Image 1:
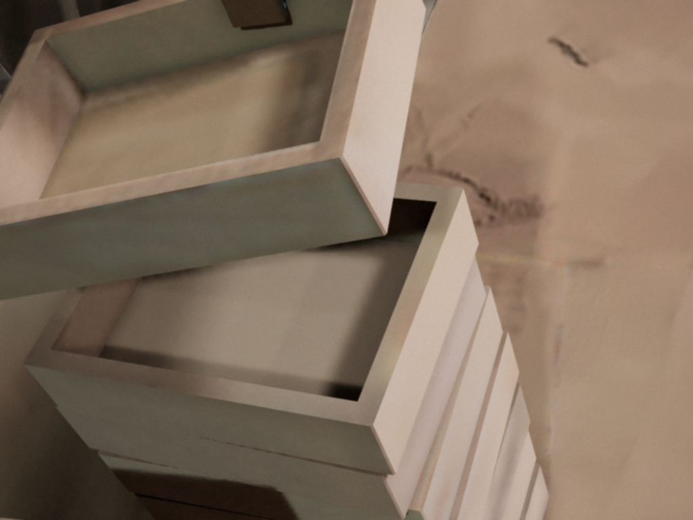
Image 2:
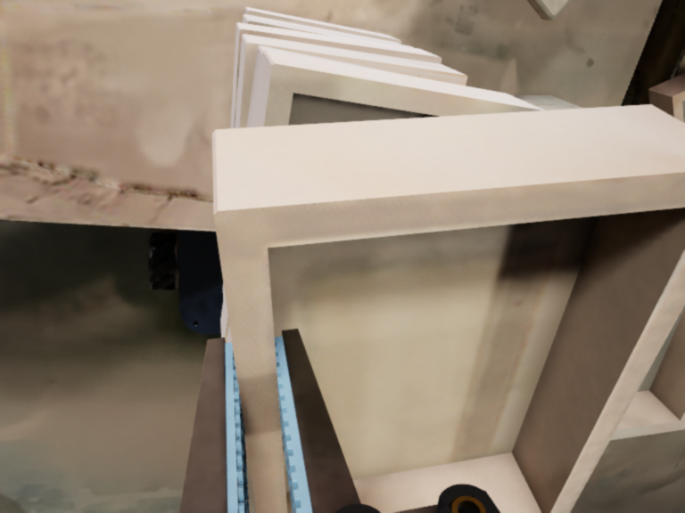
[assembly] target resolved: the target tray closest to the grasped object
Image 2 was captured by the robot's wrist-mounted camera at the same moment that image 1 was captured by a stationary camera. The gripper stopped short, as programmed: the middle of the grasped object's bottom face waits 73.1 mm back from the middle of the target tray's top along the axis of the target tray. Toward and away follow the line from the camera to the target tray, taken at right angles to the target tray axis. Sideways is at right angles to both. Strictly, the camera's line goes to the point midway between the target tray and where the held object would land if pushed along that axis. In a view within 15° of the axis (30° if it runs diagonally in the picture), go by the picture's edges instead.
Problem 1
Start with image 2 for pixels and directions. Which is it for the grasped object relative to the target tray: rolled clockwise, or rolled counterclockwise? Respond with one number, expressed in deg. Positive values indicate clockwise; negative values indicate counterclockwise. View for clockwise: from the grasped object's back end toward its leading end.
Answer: -12

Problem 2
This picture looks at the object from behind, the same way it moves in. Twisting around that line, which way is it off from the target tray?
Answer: Counterclockwise.

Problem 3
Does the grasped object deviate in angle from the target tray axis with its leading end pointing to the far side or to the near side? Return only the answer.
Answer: near side

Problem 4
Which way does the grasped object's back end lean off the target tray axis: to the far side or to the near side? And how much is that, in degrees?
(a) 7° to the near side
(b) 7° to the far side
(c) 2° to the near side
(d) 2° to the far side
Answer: b

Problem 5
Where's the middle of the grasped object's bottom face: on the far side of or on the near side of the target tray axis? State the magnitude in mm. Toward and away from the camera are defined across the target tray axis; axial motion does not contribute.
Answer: near side, 11.9 mm

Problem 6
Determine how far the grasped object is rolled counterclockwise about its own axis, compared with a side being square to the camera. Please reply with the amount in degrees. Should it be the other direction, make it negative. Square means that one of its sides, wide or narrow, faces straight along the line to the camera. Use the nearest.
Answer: -22

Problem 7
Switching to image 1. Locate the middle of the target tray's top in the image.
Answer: (242, 275)

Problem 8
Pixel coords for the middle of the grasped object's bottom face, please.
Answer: (211, 154)

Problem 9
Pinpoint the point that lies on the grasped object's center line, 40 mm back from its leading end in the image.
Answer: (163, 83)

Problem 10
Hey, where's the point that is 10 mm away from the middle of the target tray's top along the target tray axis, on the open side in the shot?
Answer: (235, 262)

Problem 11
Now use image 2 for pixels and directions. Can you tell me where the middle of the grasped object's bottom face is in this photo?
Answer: (414, 339)

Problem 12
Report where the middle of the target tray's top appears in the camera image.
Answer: (376, 266)

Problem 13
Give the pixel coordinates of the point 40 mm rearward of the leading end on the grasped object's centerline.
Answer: (452, 429)

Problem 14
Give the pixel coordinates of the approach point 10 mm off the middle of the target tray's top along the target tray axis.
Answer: (381, 276)

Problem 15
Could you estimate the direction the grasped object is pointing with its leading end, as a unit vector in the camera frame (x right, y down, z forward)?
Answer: [-0.20, -0.59, 0.78]

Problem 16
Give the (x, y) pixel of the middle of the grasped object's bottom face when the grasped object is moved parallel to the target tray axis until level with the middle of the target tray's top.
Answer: (365, 249)

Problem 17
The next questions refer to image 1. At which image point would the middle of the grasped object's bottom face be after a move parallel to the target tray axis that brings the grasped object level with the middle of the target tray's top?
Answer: (266, 264)
